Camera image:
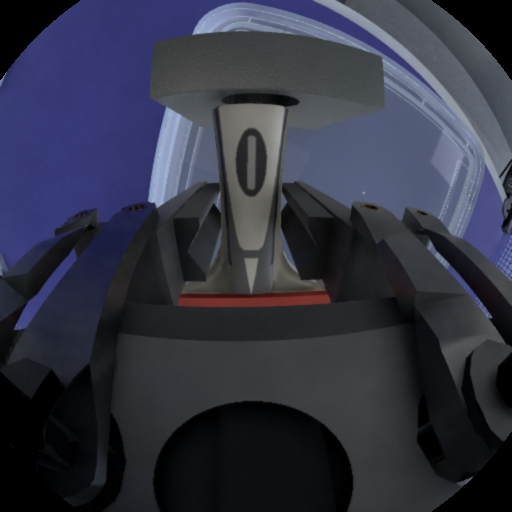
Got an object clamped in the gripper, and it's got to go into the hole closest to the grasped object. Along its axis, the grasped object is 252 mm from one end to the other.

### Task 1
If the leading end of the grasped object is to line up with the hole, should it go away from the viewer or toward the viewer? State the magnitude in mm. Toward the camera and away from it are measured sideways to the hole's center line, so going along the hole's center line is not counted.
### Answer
3 mm away
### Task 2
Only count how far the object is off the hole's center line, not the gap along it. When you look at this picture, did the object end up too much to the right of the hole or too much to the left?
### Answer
left
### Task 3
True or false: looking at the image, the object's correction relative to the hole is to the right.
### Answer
True
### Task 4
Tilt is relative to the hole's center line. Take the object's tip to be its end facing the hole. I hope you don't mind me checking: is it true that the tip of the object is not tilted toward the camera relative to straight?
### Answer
No
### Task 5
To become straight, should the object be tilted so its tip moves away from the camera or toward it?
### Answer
It should be tilted so its tip moves away from the camera.
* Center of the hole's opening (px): (260, 100)
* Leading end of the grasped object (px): (251, 107)
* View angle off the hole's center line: 75°
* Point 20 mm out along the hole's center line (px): (260, 140)
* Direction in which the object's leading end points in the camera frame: [0.01, -0.87, -0.50]
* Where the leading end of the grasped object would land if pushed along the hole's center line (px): (251, 99)
